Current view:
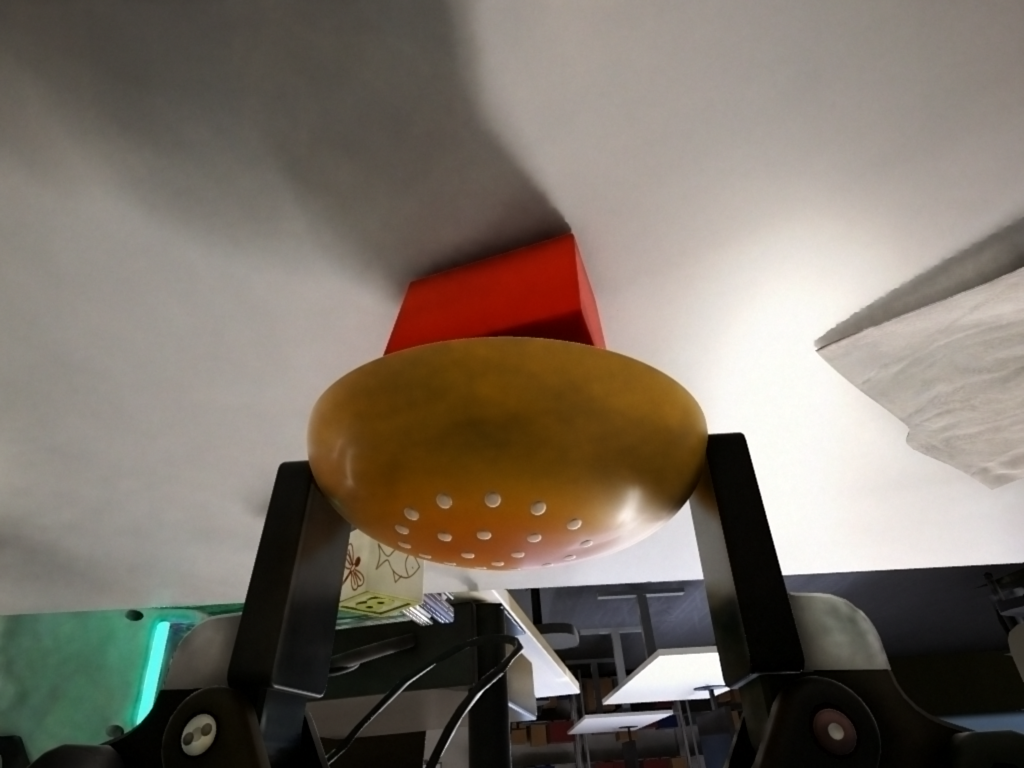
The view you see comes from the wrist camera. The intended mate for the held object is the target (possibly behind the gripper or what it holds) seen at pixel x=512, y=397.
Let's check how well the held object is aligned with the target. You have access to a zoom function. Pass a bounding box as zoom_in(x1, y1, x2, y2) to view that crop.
zoom_in(320, 178, 910, 768)
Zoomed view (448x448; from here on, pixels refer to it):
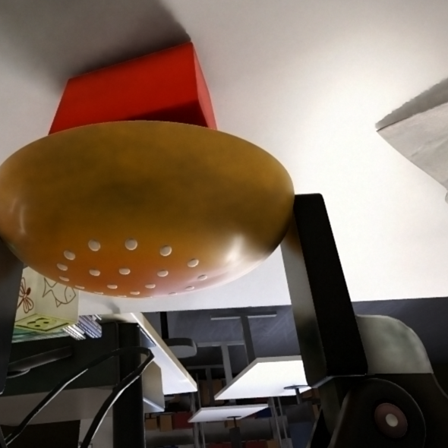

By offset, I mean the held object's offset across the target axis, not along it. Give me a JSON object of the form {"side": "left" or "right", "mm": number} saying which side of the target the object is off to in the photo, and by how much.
{"side": "left", "mm": 1.6}

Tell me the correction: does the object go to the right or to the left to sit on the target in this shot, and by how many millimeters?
To the right, 1.6 millimeters

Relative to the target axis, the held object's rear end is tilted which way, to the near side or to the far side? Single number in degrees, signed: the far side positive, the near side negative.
2.5

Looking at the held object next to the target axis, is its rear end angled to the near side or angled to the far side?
Far side

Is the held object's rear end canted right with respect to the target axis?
No

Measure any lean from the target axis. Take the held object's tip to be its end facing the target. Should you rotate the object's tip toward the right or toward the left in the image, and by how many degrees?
Toward the left, 3.3°

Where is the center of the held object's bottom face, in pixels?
(142, 207)

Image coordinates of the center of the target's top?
(146, 166)

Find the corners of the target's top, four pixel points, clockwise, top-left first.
(42, 142), (199, 99), (231, 187), (108, 213)

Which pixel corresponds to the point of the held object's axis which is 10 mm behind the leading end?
(142, 245)

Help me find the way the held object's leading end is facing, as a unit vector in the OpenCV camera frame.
[0.00, -0.84, 0.54]

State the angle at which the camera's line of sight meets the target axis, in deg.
56.2

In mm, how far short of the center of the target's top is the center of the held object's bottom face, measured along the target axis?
12.9 mm

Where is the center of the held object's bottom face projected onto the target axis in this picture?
(148, 208)

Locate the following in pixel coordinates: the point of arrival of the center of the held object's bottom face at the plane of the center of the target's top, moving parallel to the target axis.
(140, 166)

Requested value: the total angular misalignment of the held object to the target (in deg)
4.1
